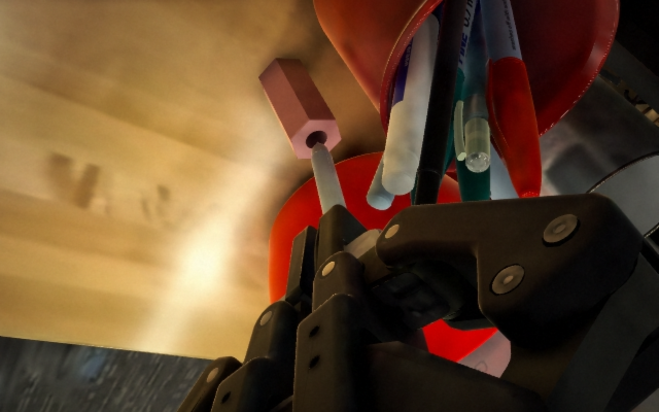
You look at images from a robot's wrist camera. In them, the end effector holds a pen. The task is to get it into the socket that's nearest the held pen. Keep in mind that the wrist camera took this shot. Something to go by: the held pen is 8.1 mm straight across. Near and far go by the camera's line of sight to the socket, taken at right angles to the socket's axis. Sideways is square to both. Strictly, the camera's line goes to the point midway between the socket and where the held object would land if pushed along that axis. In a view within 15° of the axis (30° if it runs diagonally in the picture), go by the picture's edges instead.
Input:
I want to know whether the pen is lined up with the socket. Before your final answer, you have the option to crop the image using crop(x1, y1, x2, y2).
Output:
crop(270, 80, 380, 190)
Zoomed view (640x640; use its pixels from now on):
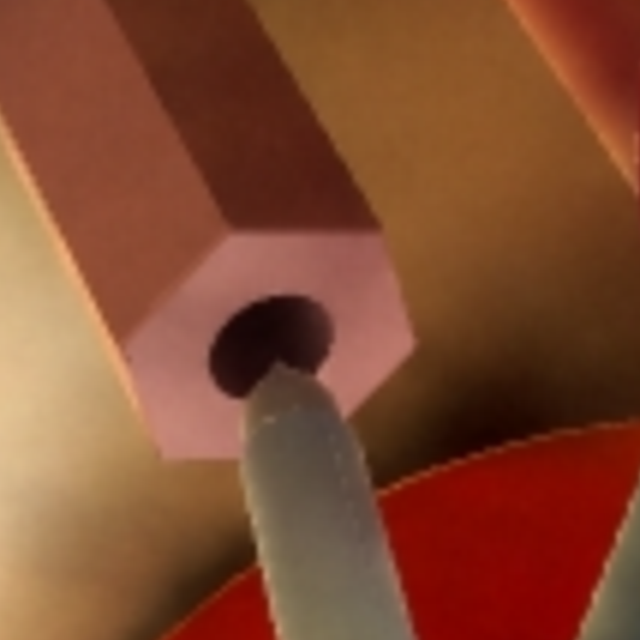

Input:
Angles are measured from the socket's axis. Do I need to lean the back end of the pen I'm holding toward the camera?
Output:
No.

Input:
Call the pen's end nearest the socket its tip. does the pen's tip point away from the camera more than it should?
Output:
yes

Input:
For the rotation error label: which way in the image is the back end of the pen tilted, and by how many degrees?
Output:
Left, 7°

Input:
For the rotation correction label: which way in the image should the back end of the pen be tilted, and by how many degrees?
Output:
Right, 7°

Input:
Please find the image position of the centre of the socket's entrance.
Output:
(271, 348)

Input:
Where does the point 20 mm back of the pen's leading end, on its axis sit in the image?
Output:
(313, 508)

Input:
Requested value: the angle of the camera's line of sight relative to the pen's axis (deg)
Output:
28

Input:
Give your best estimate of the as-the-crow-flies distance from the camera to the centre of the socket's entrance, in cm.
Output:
25.0 cm

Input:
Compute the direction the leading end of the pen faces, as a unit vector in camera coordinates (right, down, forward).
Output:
[-0.13, -0.54, 0.83]

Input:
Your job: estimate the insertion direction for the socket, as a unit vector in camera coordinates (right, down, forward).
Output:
[-0.35, -0.69, 0.63]

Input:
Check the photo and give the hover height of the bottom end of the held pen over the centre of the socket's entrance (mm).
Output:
1

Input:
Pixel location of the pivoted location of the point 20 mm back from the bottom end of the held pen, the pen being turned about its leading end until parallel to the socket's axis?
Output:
(381, 557)

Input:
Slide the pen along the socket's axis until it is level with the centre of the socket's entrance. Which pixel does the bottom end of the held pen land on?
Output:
(270, 352)
